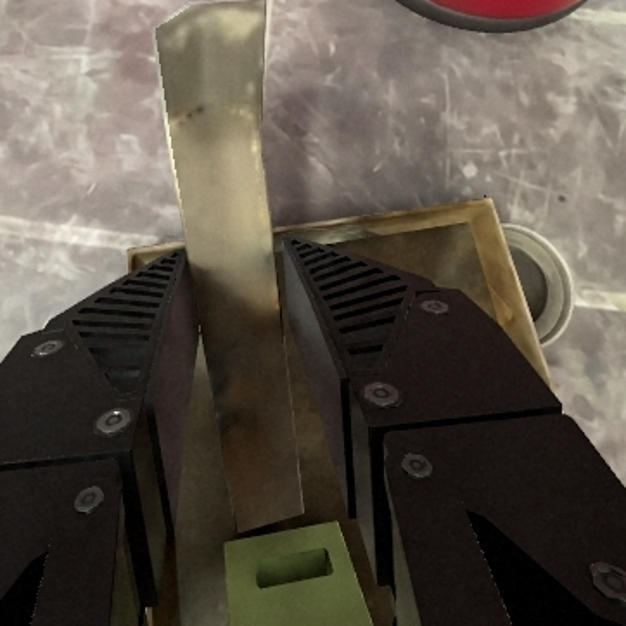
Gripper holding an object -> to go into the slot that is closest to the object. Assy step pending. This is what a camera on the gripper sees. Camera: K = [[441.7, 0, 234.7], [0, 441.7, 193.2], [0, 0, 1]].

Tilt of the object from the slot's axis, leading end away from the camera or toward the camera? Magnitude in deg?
0°
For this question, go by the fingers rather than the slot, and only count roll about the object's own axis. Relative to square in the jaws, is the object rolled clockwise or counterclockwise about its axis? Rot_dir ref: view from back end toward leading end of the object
counterclockwise
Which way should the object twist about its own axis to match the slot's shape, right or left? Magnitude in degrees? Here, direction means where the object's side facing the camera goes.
left, 4°
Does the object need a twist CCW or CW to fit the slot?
It needs a 4° twist CW.
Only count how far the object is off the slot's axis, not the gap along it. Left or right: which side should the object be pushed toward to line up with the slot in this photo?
right
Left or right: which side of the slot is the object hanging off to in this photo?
left
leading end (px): (268, 517)
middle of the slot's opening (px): (293, 567)
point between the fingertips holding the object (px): (239, 287)
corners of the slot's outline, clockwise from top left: (253, 561), (326, 547), (334, 574), (257, 589)
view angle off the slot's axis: 39°
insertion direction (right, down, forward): [0.13, 0.98, 0.18]
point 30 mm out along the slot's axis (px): (282, 487)
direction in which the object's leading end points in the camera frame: [0.13, 0.98, 0.18]
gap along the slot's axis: 19.6 mm
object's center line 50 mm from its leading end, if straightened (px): (248, 373)
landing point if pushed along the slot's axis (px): (276, 568)
